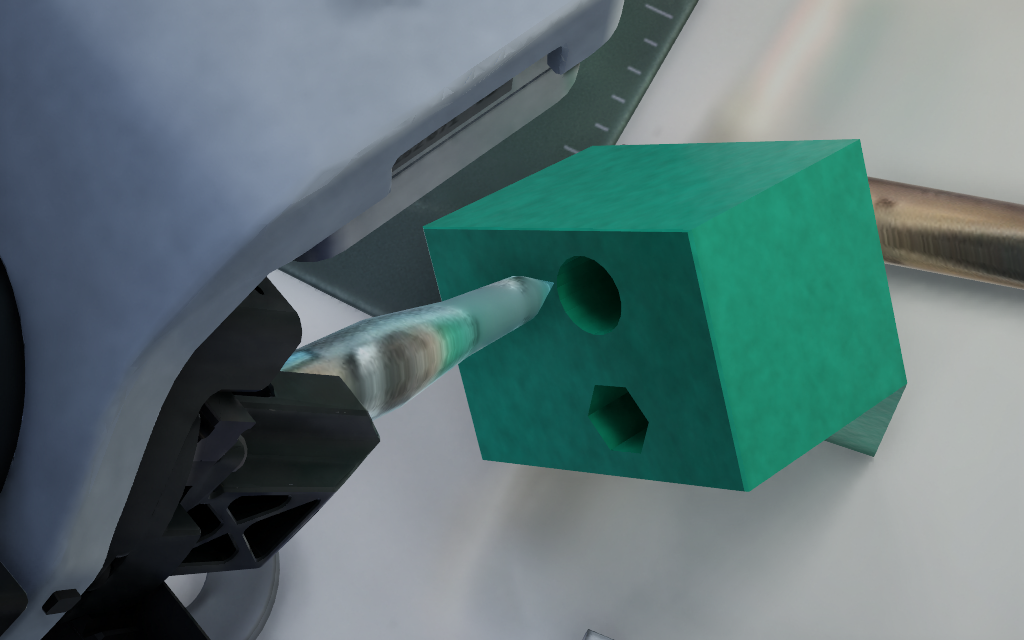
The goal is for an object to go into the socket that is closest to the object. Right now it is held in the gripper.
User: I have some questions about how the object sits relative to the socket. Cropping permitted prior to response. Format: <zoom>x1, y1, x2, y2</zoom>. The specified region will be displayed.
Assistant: <zoom>370, 110, 690, 430</zoom>
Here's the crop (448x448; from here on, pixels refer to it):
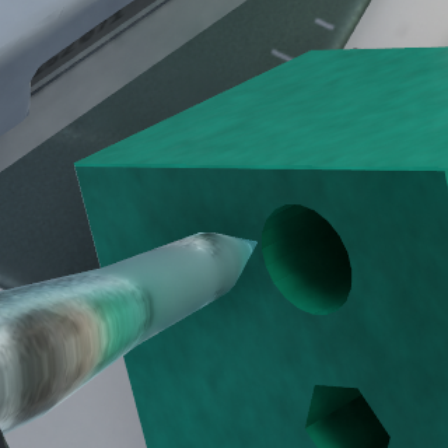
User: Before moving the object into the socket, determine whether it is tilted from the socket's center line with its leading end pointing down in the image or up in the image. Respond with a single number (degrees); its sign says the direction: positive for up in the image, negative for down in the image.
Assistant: -2
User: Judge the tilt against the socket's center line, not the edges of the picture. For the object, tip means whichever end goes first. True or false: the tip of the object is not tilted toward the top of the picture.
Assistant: True
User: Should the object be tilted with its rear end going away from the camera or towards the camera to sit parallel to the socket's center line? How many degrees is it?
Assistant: Away, 5°
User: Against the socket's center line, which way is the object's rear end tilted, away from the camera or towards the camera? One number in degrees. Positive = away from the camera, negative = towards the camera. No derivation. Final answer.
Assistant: -5
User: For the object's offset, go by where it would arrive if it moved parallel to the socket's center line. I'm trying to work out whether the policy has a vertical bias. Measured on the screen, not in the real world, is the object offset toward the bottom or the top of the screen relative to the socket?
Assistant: Top
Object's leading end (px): [257, 241]
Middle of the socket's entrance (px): [306, 259]
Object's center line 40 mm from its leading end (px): [38, 344]
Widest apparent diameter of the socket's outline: 118 px
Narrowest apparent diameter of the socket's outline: 80 px
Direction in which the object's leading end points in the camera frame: [0.63, -0.30, 0.71]
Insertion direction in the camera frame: [0.67, -0.36, 0.65]
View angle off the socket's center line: 48°
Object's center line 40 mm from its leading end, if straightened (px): [26, 364]
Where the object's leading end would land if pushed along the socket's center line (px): [299, 219]
